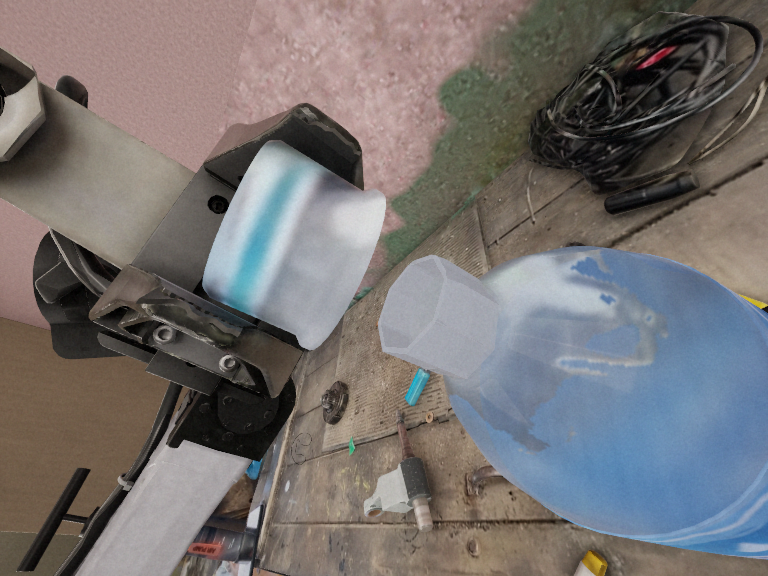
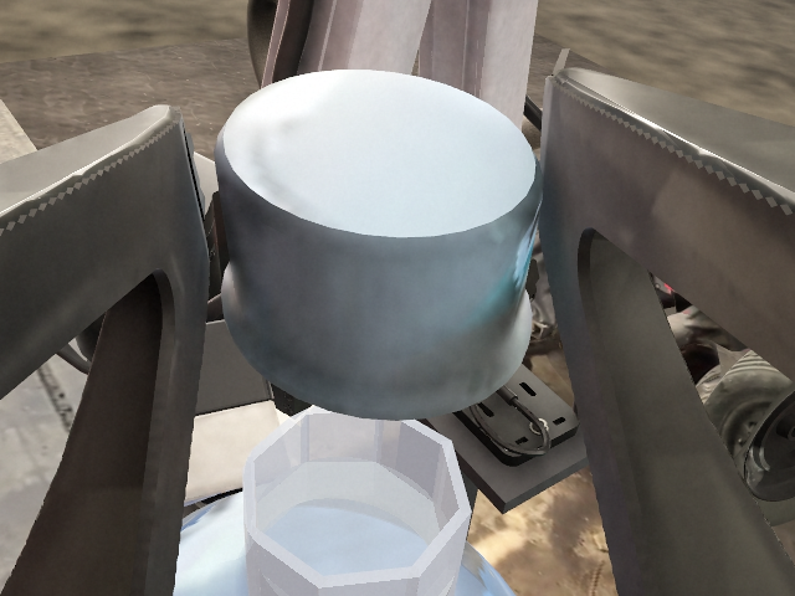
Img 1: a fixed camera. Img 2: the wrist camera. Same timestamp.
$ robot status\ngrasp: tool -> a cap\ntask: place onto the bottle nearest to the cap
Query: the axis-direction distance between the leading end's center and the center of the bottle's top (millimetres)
21.9 mm
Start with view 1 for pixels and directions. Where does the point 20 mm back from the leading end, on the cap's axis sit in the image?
[242, 224]
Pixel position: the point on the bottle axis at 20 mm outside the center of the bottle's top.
[339, 270]
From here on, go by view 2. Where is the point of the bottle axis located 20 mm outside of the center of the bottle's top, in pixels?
[366, 361]
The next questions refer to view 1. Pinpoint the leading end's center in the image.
[341, 269]
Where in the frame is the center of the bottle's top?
[407, 303]
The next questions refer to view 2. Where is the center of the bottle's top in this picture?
[357, 483]
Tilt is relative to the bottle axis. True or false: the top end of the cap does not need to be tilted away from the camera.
False
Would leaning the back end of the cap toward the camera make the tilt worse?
Yes
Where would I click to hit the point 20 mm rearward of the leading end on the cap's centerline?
[393, 149]
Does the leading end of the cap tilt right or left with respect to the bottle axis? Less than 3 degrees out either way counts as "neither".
neither
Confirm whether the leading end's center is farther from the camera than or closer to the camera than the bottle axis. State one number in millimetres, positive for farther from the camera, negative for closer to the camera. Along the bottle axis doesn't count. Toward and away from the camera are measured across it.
7.6
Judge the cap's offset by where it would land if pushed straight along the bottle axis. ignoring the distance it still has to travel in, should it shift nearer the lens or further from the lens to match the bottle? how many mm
nearer the lens, 7.6 mm
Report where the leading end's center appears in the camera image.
[377, 303]
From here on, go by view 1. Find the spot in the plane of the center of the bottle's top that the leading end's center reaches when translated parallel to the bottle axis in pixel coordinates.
[423, 309]
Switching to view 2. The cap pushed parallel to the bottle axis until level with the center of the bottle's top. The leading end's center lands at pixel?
[366, 436]
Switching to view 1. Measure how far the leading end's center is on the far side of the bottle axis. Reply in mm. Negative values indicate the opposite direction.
-7.6
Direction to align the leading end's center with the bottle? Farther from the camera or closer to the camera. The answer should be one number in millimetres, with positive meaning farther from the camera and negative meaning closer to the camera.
7.6
